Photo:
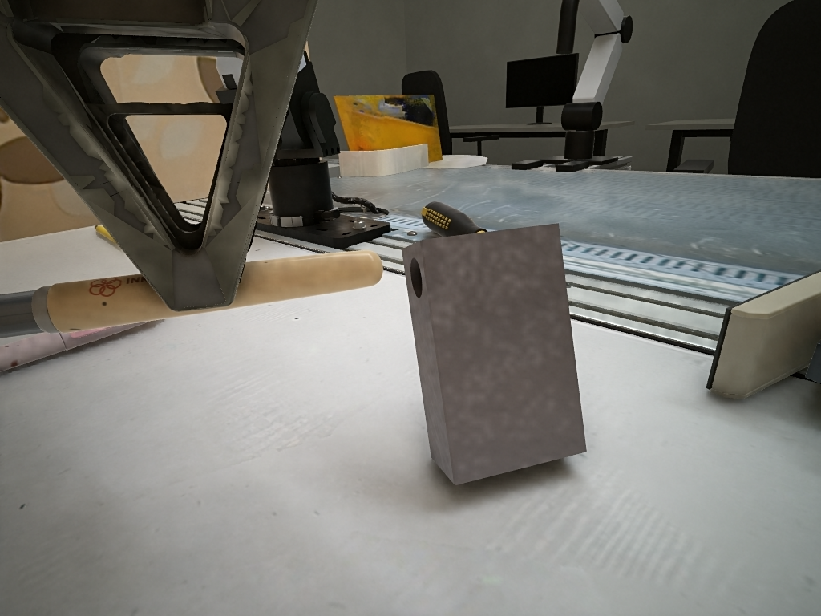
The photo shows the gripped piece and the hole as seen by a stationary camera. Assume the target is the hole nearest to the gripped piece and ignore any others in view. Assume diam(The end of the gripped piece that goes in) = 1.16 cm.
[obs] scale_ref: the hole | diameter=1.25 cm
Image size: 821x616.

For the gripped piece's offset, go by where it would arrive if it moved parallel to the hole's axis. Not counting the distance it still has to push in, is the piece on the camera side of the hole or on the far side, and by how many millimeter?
On the camera side, 7.4 mm.
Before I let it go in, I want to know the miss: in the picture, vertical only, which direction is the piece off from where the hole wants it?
Up
